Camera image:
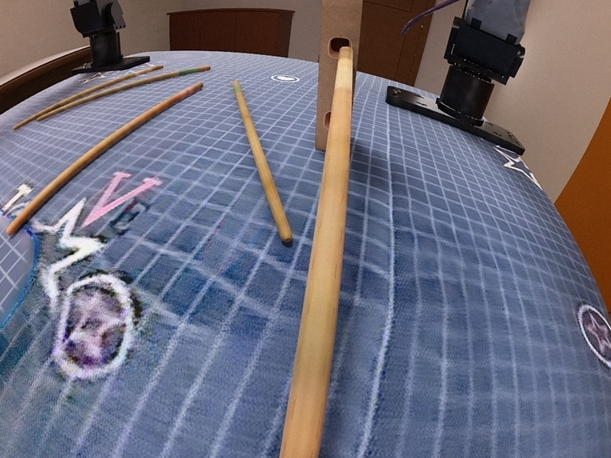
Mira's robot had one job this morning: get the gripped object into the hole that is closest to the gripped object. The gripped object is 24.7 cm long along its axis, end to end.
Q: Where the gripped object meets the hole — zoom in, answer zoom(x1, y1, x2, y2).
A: zoom(290, 10, 390, 110)
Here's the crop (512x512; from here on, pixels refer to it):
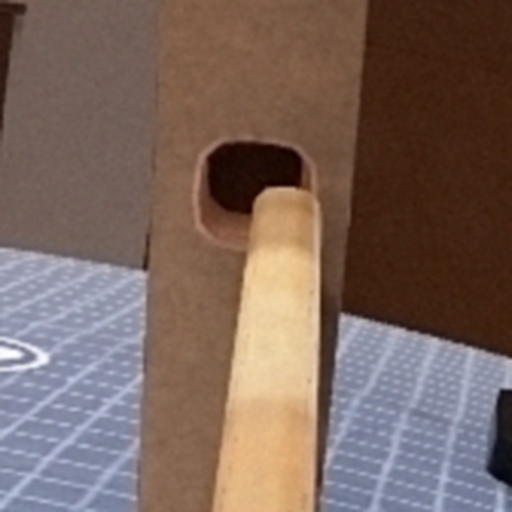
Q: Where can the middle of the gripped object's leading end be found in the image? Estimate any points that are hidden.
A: (286, 210)
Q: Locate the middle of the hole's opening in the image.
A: (255, 194)
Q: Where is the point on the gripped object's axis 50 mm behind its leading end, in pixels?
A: (271, 420)
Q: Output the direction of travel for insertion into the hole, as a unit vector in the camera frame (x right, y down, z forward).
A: [0.11, -0.68, 0.72]
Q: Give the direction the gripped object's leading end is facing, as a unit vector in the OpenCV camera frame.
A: [0.14, -0.82, 0.55]
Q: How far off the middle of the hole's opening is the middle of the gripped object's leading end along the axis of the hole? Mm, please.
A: Unclear from nearly end-on: roughly 1 to 19 mm. A side view would settle it.
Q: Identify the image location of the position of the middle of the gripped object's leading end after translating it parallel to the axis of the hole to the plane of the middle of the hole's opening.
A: (284, 195)
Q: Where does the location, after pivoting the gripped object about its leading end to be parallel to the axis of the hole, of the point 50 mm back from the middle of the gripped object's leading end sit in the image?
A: (301, 284)
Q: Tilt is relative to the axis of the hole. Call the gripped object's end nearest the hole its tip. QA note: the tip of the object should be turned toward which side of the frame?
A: Left
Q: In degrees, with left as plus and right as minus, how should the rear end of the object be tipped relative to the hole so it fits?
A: -2°
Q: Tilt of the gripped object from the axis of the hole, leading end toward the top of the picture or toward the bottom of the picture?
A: up
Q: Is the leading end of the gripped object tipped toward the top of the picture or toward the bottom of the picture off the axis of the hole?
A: up
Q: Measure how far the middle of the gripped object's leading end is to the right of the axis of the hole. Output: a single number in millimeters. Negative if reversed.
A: 3
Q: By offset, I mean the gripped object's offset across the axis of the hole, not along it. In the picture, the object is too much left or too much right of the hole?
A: Too much right
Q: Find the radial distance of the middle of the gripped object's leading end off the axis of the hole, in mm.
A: 3 mm
